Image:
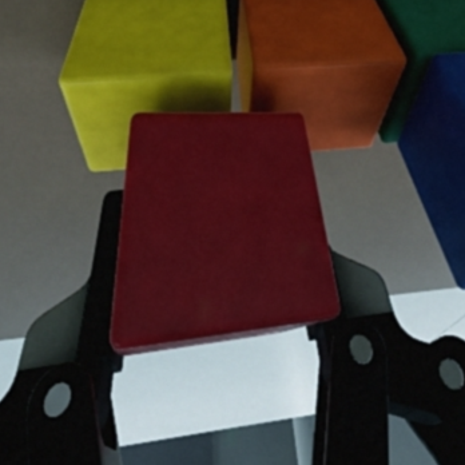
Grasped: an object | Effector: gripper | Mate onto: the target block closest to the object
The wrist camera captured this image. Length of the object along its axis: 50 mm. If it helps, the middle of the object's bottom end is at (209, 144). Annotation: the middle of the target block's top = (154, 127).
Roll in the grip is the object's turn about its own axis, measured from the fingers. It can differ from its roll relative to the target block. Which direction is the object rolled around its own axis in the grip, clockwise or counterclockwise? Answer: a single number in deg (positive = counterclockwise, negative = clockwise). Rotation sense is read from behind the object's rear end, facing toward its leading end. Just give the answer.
-10
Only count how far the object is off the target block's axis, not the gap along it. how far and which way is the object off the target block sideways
18 mm right
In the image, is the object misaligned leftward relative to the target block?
No
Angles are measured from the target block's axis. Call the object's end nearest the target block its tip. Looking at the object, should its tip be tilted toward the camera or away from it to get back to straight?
away
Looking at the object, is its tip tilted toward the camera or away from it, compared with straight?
toward
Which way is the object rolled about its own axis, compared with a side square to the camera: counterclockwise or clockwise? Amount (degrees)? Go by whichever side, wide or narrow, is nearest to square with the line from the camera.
9° clockwise
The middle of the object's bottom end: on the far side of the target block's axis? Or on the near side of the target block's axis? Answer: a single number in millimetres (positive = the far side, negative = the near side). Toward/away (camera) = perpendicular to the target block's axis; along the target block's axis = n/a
2
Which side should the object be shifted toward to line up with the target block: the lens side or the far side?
the lens side
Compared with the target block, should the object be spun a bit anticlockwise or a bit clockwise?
anticlockwise
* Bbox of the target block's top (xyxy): [55, 72, 232, 174]
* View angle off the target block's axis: 55°
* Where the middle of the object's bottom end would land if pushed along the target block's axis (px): (209, 130)
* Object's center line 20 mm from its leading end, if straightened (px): (211, 205)
